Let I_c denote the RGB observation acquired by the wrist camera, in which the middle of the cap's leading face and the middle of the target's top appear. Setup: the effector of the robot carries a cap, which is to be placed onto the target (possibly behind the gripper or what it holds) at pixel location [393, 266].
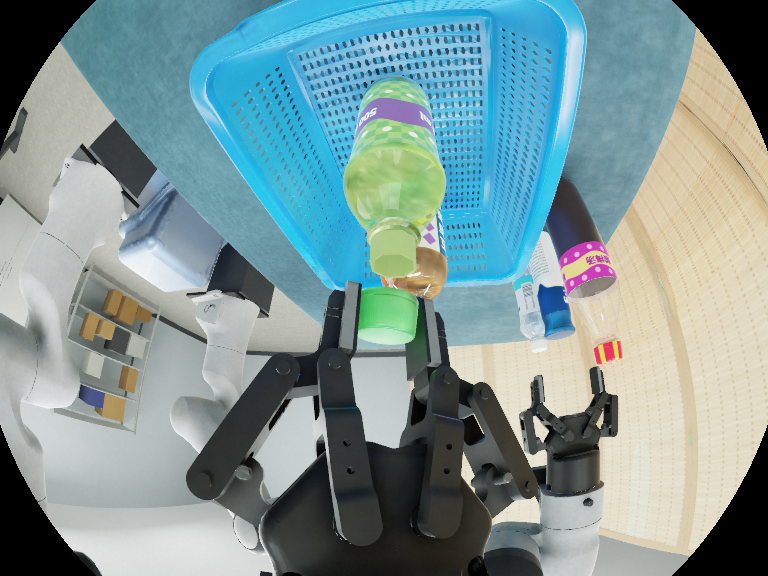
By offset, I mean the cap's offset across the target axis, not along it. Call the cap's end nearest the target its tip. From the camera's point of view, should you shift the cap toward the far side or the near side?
The near side
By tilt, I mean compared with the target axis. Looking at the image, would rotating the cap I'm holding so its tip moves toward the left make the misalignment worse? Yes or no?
No
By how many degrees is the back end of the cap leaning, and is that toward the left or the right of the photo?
3°, toward the left.
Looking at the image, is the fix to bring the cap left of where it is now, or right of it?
The fix is to bring it right.
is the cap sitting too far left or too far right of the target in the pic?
too far left
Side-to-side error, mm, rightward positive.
-2.7 mm
